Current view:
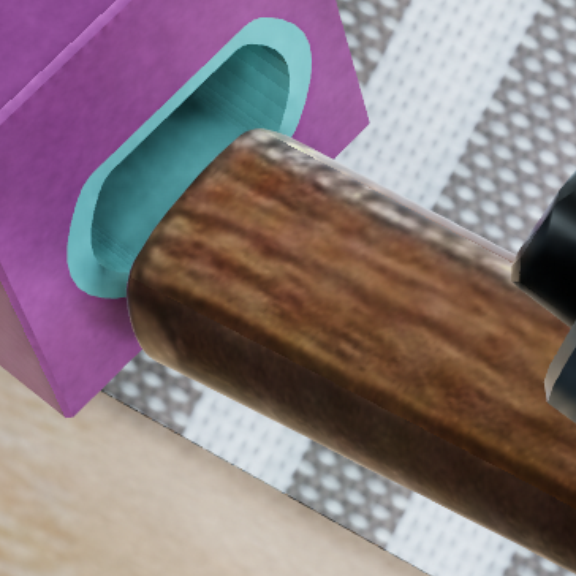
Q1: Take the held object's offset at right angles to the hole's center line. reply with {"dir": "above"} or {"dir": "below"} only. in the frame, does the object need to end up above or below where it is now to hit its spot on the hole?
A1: {"dir": "above"}
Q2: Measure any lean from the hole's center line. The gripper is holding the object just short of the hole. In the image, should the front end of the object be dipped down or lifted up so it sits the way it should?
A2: up
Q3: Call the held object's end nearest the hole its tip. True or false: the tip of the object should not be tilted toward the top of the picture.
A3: False
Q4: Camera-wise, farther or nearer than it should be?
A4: Farther
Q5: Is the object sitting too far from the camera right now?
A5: Yes
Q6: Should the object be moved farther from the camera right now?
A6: No
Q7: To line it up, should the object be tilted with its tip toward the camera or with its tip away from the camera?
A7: Tilt it 4.9° with its tip toward the camera.
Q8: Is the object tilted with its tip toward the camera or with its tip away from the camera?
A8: It's tilted 4.9° with its tip away from the camera.
